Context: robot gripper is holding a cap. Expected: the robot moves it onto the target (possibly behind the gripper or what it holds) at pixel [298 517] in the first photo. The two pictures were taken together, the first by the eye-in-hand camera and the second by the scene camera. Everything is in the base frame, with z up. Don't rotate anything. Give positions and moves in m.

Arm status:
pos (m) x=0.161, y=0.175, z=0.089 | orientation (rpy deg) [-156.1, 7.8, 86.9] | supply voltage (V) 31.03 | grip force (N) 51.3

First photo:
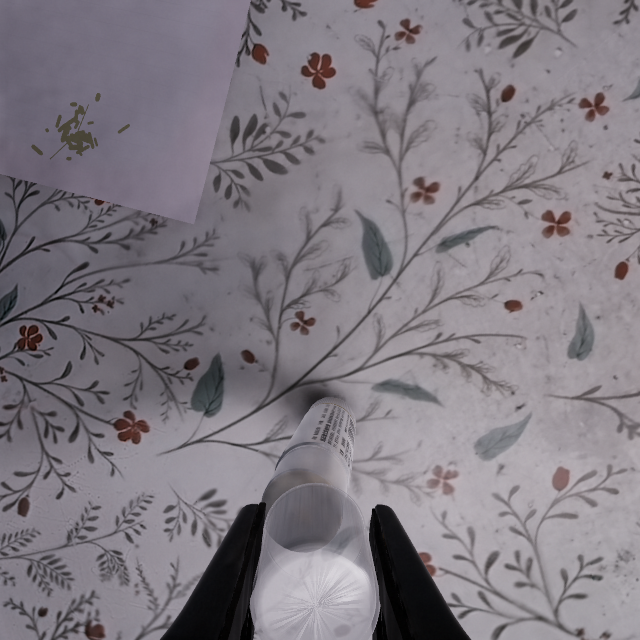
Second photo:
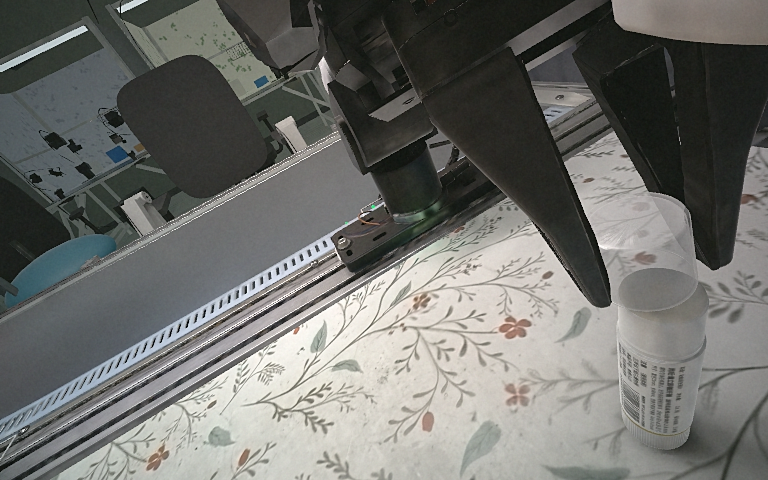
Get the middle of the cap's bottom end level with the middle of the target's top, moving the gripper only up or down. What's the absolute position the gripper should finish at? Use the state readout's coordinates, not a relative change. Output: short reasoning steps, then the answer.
Now at x=0.161, y=0.175, z=0.089
Move by x=0.000, y=0.000, z=-0.007
x: 0.161 + 0.000 = 0.161
y: 0.175 + 0.000 = 0.175
z: 0.089 - 0.007 = 0.082
Answer: x=0.161, y=0.175, z=0.082
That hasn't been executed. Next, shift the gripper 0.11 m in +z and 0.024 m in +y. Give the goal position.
x=0.161, y=0.199, z=0.199
